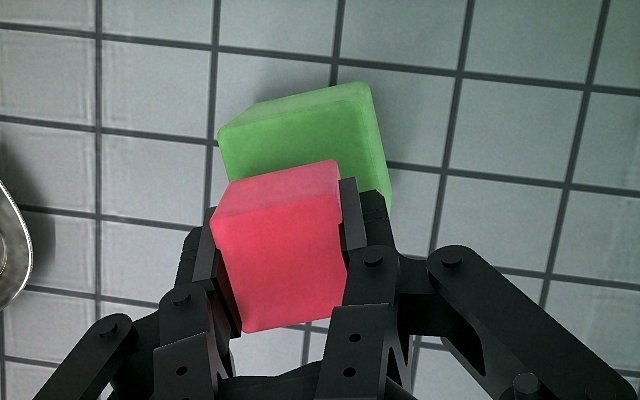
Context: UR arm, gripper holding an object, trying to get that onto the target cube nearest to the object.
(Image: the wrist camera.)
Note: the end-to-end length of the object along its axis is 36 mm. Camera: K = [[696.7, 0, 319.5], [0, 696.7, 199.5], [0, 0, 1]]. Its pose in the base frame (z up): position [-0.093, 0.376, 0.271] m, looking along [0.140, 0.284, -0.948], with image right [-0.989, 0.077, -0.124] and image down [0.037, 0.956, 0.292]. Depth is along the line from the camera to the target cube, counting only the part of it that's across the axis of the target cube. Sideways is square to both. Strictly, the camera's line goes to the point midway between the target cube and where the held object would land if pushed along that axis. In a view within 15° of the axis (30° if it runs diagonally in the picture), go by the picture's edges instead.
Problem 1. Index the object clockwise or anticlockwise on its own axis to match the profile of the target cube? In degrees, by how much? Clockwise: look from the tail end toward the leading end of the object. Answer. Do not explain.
0 deg
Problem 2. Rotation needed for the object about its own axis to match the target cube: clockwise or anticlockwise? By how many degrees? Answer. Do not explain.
0 deg
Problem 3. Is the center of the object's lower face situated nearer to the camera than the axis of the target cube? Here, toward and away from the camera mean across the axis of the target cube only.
no
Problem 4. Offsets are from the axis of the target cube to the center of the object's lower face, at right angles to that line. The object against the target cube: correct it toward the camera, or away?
toward the camera
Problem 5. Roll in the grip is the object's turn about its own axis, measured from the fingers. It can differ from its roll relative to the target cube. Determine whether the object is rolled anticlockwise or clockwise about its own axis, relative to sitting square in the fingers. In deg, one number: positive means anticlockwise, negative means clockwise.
0
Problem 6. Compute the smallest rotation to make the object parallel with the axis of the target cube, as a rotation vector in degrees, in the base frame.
[2, 5, 0]
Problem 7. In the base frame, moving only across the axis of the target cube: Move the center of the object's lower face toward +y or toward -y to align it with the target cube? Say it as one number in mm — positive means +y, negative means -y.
-9
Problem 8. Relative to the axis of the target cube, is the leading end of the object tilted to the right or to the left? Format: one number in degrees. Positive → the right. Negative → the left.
-6
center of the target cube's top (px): [301, 185]
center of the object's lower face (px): [295, 221]
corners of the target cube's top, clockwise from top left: [215, 132], [356, 101], [386, 237], [251, 261]
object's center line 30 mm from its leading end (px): [288, 258]
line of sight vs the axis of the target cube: 18 deg
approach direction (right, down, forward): [0.12, -0.29, 0.95]
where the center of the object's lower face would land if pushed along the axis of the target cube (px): [299, 211]
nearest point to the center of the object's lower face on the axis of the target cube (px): [296, 194]
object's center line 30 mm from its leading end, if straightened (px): [278, 255]
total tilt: 6 deg
